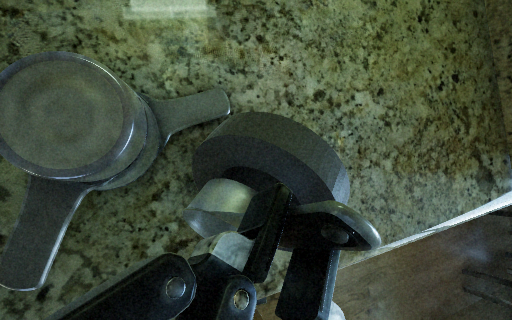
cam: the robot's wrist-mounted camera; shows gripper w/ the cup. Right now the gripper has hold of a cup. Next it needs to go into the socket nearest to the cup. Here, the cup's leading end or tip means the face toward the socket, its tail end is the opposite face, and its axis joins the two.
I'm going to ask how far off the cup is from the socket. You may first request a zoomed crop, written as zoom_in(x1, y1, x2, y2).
zoom_in(160, 120, 330, 290)
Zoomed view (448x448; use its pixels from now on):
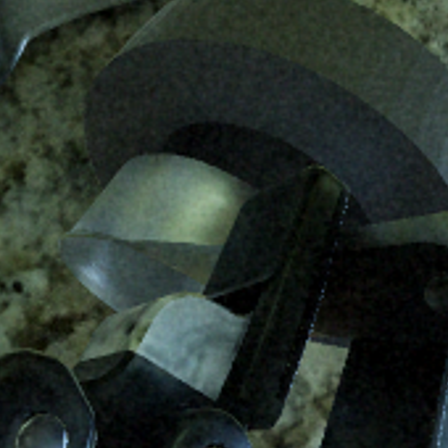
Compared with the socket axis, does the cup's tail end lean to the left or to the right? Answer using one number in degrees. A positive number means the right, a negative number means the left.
+4
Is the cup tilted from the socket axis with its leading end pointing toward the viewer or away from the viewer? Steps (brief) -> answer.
If it were straight, the cup would be seen about 58° from end-on
It's seen about 67° from end-on
Its tail end leans 67 - 58 = 9° away from the viewer, so its leading end points toward the viewer
=> toward
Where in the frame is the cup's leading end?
[218, 218]
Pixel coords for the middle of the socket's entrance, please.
[258, 216]
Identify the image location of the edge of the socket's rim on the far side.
[225, 267]
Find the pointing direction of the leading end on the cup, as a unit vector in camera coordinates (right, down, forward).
[0.42, -0.73, 0.53]
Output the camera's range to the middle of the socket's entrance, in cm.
17.9 cm
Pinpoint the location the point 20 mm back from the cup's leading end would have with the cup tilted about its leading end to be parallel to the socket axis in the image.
[178, 280]
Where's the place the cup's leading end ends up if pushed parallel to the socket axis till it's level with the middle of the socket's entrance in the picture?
[230, 200]
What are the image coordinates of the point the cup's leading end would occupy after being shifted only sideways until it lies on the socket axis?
[247, 235]
